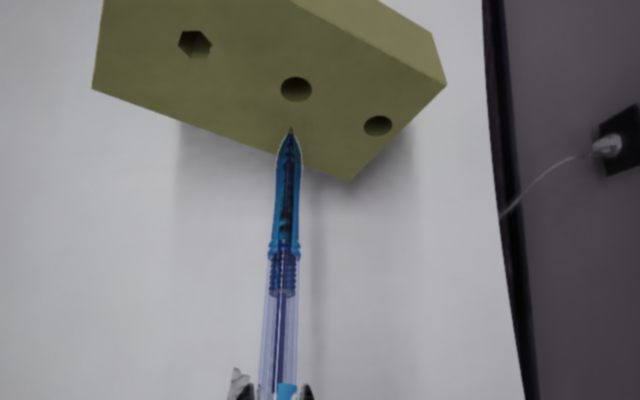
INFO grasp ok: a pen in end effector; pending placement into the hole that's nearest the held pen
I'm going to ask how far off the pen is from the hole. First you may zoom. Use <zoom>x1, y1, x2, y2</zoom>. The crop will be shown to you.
<zoom>230, 40, 400, 210</zoom>
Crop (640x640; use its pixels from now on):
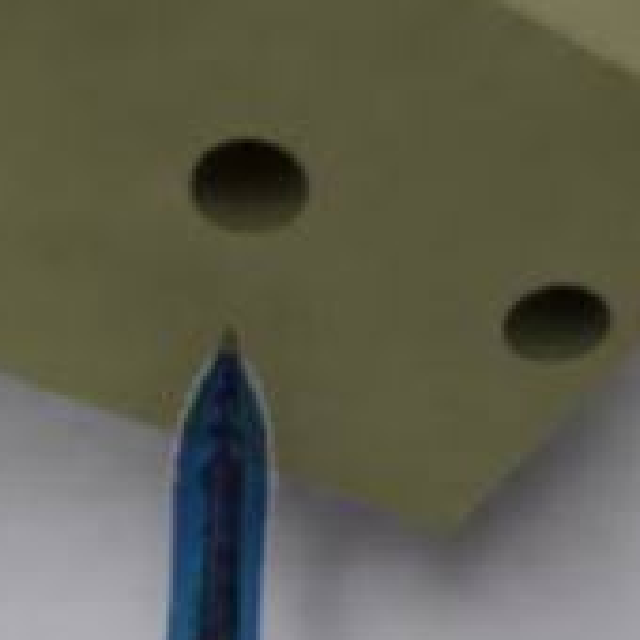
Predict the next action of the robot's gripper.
Shift the pen 1.4 mm to the right and 3.8 mm toward the viewer. Then push it straight in.
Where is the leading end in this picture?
[230, 328]
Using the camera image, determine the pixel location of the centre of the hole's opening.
[249, 188]
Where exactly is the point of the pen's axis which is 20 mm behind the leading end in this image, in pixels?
[222, 478]
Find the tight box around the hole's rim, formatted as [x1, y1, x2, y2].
[189, 139, 308, 234]
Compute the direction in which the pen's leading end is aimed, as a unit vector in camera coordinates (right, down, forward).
[0.00, -0.82, 0.57]
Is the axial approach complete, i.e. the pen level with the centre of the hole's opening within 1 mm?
no
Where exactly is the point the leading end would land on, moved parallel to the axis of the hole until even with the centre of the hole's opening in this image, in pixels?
[234, 215]
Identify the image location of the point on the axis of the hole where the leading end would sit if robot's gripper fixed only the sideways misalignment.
[245, 301]
